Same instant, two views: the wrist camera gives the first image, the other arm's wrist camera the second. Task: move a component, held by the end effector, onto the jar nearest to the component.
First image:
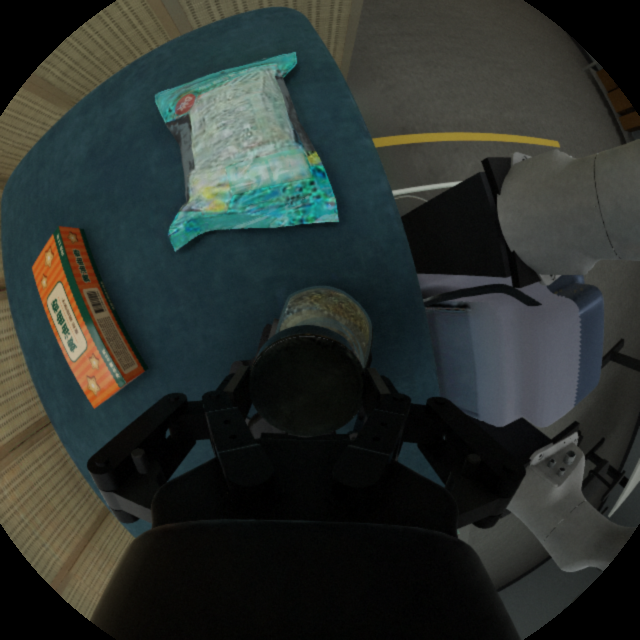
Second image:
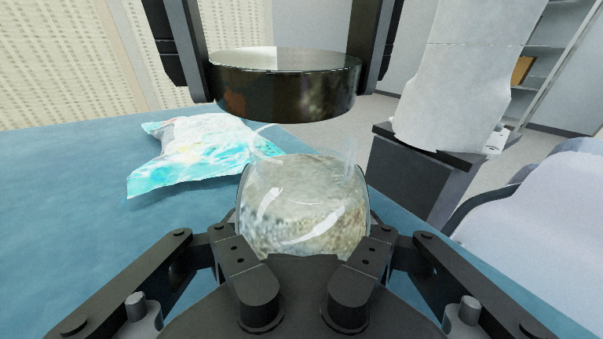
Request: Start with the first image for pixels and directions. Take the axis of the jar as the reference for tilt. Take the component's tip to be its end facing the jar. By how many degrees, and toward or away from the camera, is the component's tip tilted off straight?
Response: 5 degrees, toward the camera.
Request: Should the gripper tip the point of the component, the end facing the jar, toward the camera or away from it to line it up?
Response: Away from it
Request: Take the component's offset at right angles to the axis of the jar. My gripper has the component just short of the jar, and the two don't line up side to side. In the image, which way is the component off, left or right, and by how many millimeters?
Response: Left, 8.3 mm
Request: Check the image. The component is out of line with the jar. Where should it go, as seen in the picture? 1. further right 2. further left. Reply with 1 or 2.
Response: 1
